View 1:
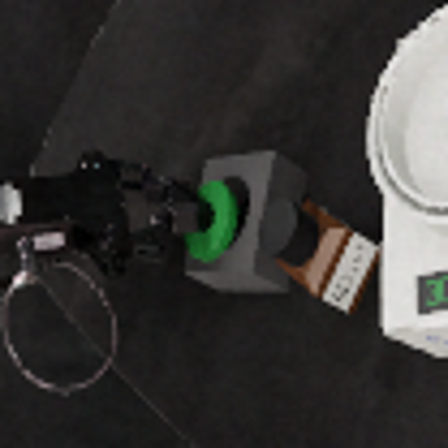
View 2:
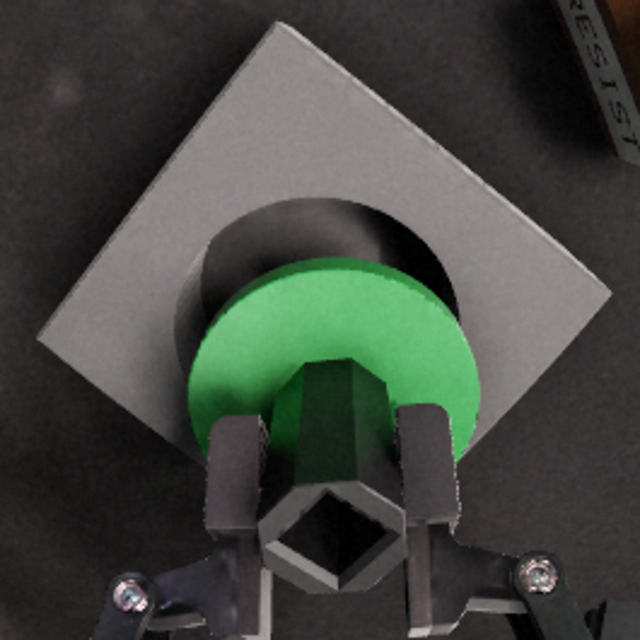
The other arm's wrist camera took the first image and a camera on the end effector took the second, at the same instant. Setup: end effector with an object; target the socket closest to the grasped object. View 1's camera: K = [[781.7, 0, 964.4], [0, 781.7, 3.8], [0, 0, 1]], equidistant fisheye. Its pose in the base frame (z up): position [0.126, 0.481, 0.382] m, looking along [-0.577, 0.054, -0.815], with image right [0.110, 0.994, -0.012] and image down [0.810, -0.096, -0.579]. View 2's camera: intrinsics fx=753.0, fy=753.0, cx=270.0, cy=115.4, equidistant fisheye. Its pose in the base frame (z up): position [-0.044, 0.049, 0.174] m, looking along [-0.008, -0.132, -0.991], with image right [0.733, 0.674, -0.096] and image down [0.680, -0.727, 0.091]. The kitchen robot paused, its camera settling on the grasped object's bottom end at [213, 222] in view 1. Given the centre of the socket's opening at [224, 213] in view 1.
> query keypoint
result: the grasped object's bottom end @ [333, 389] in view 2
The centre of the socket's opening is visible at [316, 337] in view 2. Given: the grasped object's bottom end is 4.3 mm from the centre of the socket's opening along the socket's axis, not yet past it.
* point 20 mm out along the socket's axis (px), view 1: [204, 200]
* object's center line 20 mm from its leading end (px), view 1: [193, 210]
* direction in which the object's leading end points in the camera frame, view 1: [0.01, 0.56, 0.83]
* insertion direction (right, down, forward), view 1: [0.01, 0.58, 0.82]
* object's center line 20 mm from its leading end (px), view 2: [333, 441]
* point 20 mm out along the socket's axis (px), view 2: [311, 381]
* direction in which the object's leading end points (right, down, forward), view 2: [0.08, -0.10, 0.99]
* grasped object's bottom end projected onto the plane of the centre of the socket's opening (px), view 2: [333, 379]
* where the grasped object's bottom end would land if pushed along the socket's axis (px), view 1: [218, 225]
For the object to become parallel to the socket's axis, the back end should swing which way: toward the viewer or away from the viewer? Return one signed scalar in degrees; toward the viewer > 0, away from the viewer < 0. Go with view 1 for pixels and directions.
0
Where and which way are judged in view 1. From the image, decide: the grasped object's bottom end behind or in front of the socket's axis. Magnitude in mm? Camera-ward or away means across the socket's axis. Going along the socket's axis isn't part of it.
1.7 mm behind
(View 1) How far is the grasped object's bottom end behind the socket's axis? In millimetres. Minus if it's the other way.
1.7
